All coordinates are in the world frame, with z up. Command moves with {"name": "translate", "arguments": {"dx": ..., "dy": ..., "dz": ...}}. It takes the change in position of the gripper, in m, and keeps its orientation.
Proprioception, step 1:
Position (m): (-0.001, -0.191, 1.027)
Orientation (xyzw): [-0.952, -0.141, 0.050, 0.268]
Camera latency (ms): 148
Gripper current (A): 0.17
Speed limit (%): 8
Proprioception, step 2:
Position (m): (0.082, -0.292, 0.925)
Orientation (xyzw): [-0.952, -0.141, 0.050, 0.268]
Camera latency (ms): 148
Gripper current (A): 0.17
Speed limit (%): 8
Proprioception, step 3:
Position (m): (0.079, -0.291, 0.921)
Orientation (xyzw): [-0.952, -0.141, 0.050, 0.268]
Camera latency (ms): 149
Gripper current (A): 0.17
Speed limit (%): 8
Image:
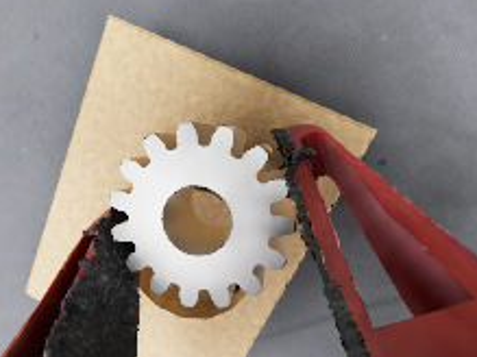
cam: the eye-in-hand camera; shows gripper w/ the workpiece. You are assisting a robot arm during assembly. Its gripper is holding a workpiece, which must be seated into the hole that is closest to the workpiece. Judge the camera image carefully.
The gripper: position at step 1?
(-0.001, -0.191, 1.027)
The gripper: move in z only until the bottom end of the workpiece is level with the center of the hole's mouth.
{"name": "translate", "arguments": {"dx": 0.000, "dy": 0.000, "dz": -0.008}}
